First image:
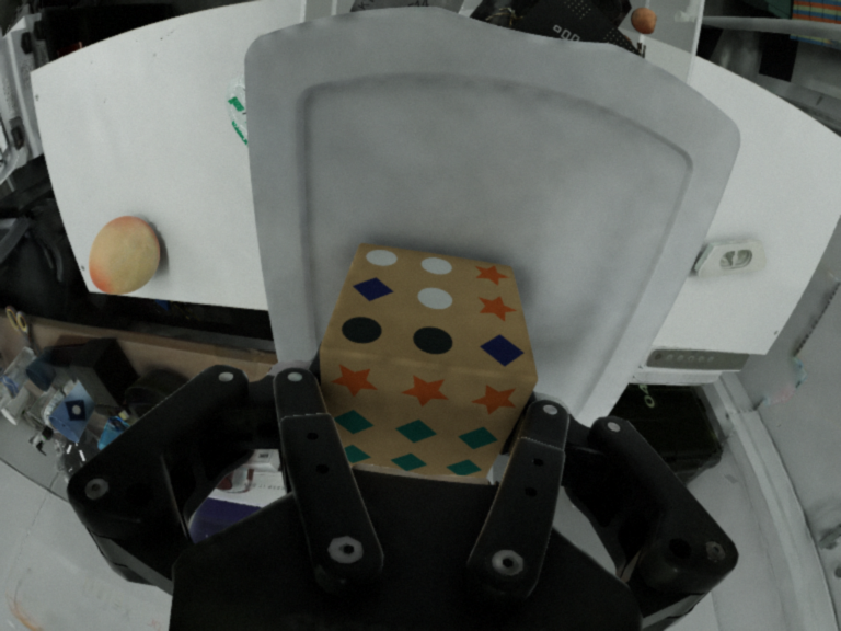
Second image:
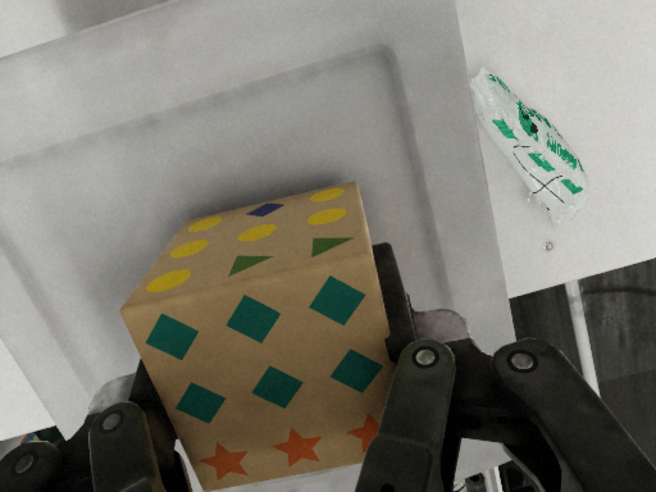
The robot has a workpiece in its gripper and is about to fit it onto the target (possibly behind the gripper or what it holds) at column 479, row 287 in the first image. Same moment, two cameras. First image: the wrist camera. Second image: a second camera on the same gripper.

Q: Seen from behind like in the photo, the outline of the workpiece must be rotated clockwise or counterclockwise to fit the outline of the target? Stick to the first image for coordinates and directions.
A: counterclockwise
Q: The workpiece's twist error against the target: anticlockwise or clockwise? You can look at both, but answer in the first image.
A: The twist error is clockwise.
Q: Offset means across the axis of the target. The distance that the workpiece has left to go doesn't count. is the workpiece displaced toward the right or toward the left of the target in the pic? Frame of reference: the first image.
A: toward the left
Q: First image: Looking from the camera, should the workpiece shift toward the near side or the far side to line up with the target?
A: Near side
